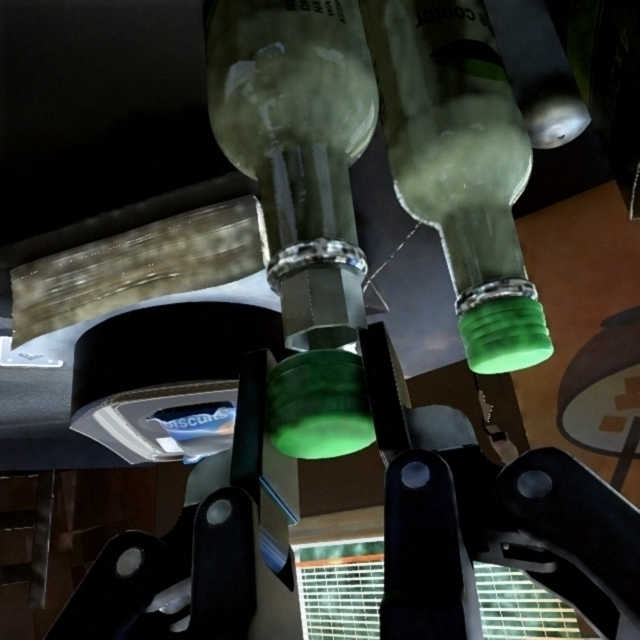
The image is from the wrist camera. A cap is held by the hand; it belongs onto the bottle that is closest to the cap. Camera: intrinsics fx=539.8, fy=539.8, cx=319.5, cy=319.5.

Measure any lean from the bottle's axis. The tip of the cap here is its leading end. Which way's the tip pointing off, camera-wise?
Away from the camera.
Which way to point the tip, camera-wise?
Toward the camera.
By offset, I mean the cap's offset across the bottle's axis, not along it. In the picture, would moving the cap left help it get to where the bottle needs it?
No
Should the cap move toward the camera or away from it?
toward
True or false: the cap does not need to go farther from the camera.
True
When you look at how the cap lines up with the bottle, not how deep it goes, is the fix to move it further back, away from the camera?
No
